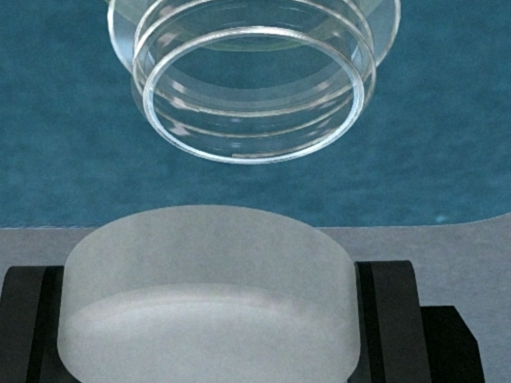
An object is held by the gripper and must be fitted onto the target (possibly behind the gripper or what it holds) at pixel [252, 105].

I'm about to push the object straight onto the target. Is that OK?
No. Swing the object's rear end 5° to the far side, pivoting on its leading end. Move the object 6.0 mm right and 2.8 mm to the near side. Then push it straight on.
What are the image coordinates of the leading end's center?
(209, 285)
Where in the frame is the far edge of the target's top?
(249, 165)
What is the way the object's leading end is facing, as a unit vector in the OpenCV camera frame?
[0.04, -0.86, 0.51]
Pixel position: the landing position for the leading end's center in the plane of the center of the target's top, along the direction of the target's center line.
(211, 117)
